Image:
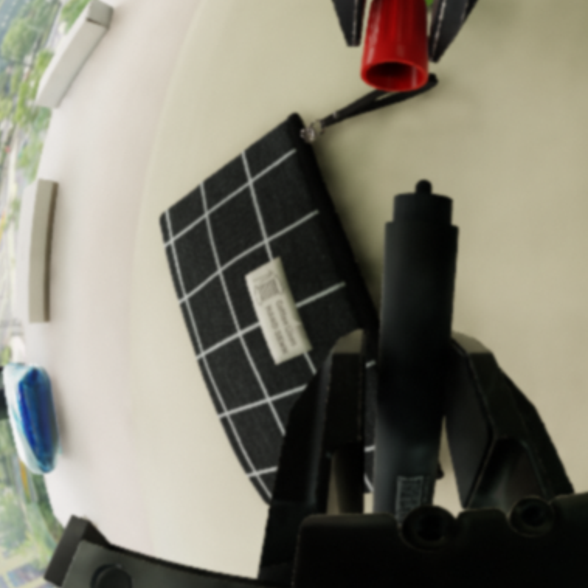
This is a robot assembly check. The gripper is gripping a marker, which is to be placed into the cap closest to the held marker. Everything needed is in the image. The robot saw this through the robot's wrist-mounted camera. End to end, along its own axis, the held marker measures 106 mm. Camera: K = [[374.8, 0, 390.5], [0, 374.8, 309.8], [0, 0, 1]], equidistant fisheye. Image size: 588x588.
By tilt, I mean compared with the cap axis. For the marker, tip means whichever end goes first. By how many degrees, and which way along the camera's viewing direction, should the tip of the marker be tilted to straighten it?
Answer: 2° away from the camera

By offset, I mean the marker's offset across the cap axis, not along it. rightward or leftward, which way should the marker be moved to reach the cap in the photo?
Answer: leftward

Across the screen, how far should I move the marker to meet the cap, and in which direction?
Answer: 9.4 mm to the left

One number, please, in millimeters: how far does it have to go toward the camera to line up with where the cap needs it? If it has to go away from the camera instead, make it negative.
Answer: -2.8 mm
